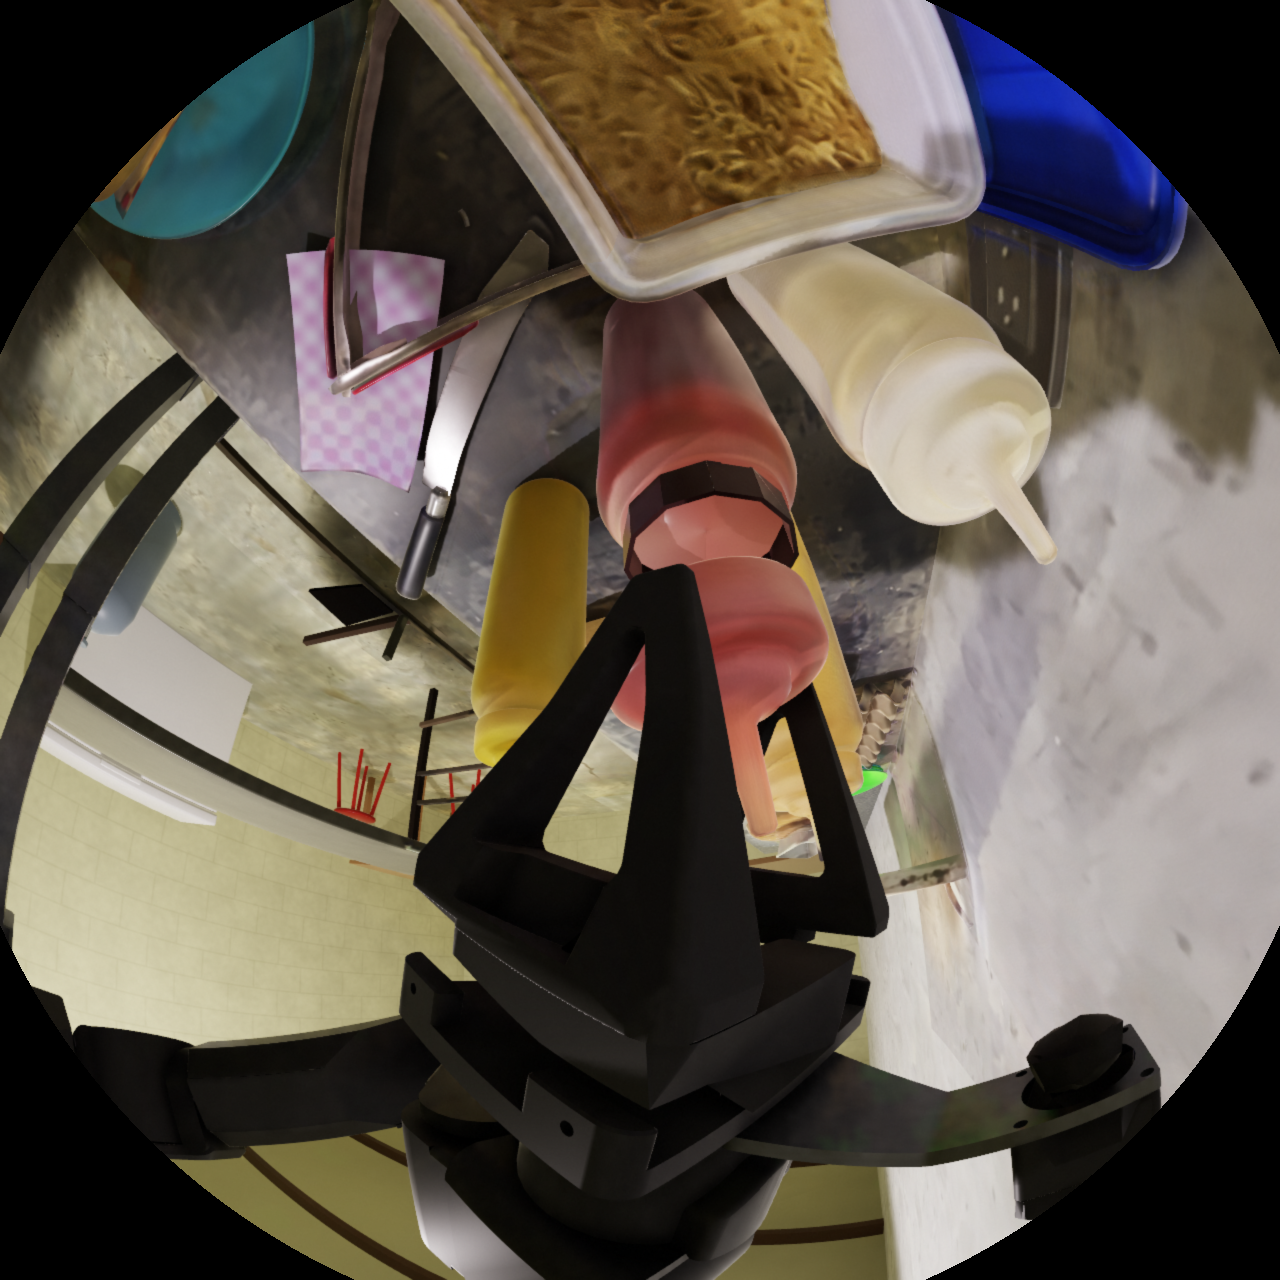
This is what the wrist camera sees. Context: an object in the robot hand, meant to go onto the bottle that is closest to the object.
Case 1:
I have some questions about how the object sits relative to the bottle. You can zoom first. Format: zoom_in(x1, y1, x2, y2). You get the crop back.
zoom_in(500, 430, 1000, 930)
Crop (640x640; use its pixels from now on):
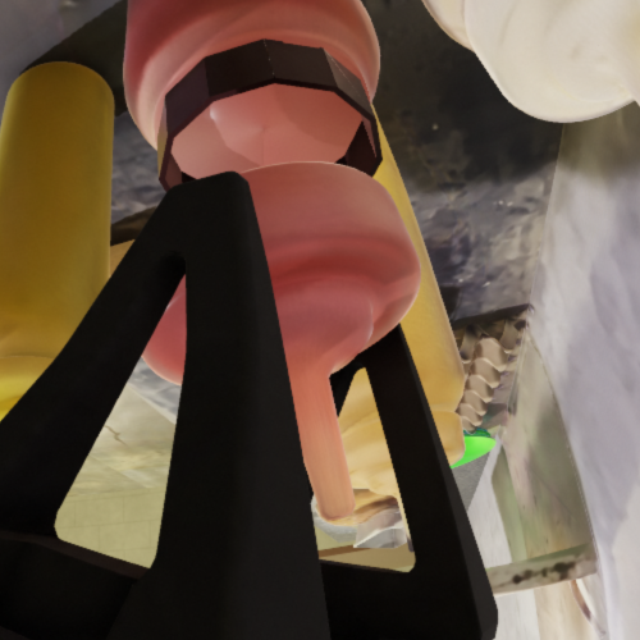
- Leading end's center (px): (263, 257)
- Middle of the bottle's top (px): (273, 168)
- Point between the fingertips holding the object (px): (300, 251)
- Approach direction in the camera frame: [-0.05, -0.82, 0.57]
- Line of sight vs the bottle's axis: 47.2 degrees
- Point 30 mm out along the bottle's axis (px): (295, 282)
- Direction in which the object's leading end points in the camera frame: [-0.15, -0.78, 0.60]
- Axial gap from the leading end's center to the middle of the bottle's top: 21.4 mm
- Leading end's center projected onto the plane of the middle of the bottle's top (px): (251, 179)
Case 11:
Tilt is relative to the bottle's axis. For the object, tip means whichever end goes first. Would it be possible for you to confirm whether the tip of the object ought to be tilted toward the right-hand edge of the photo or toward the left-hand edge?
It ought to be tilted toward the right-hand edge.
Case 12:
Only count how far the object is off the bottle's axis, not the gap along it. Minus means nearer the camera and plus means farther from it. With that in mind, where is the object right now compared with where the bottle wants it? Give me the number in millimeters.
+2.3 mm
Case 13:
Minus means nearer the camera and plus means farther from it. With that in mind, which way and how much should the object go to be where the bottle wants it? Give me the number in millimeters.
-2.3 mm
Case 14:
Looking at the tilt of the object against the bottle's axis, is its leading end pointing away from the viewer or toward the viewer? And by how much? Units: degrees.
1.3 degrees away
